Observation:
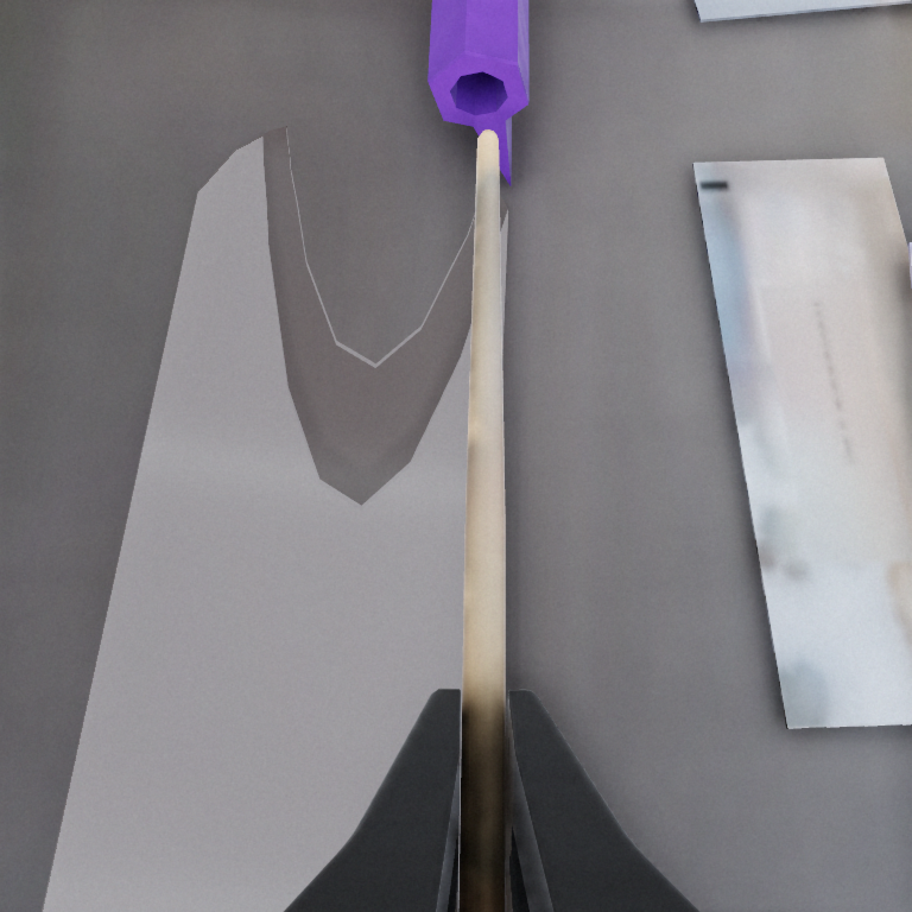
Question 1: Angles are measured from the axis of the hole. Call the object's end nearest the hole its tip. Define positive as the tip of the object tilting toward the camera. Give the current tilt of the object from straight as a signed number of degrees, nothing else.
3

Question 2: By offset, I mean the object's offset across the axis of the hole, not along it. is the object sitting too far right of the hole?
yes

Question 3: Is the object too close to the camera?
No.

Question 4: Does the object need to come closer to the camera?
Yes.
